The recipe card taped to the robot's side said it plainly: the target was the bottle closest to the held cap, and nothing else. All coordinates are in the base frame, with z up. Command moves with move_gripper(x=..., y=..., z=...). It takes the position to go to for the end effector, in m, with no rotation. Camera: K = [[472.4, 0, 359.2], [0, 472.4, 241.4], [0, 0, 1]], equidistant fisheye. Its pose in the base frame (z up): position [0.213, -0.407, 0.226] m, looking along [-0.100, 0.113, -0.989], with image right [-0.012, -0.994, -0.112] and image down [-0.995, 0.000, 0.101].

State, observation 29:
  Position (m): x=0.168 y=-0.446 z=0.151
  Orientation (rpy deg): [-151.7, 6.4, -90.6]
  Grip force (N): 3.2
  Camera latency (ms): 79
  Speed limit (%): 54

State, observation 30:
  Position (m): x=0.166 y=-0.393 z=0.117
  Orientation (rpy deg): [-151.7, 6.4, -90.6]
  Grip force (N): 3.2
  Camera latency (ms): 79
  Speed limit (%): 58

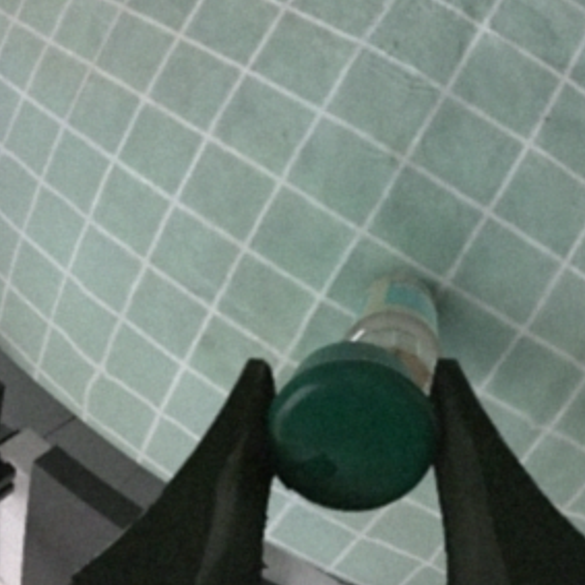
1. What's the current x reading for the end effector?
0.166 m
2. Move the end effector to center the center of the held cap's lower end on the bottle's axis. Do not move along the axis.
move_gripper(x=0.160, y=-0.400, z=0.117)
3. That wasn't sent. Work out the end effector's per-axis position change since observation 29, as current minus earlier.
x=-0.002 y=0.053 z=-0.034
